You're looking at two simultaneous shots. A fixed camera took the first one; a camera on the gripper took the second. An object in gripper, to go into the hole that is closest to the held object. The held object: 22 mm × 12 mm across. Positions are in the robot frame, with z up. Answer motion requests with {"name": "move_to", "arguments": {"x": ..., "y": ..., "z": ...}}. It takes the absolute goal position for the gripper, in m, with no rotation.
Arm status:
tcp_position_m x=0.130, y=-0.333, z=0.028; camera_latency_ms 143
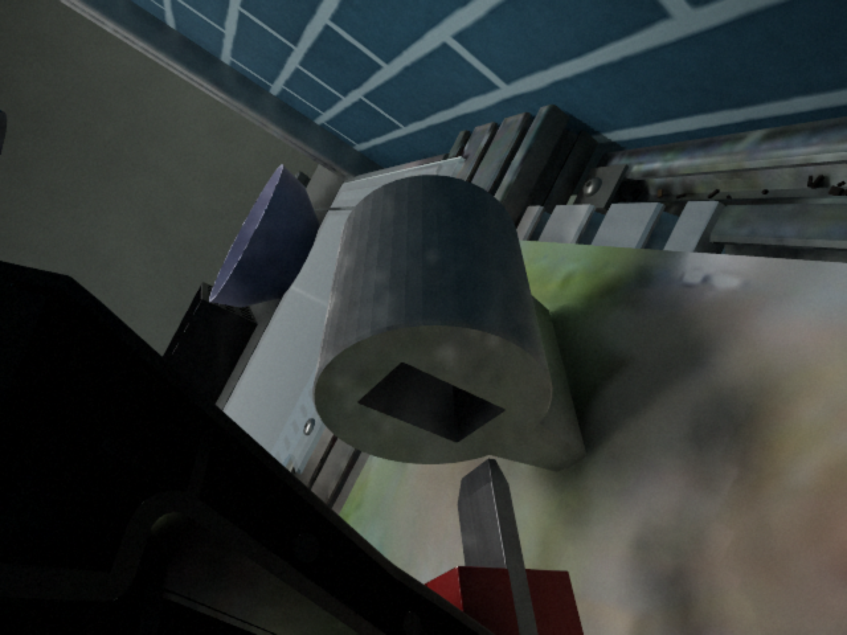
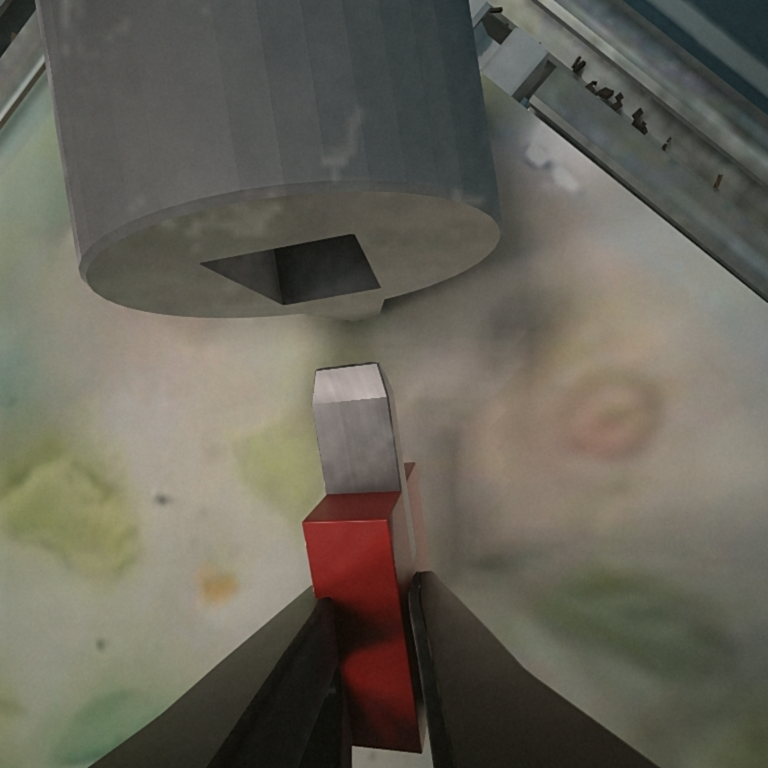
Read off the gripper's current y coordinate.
-0.333 m
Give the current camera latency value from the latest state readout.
143 ms
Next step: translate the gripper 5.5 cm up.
{"name": "move_to", "arguments": {"x": 0.130, "y": -0.333, "z": 0.083}}
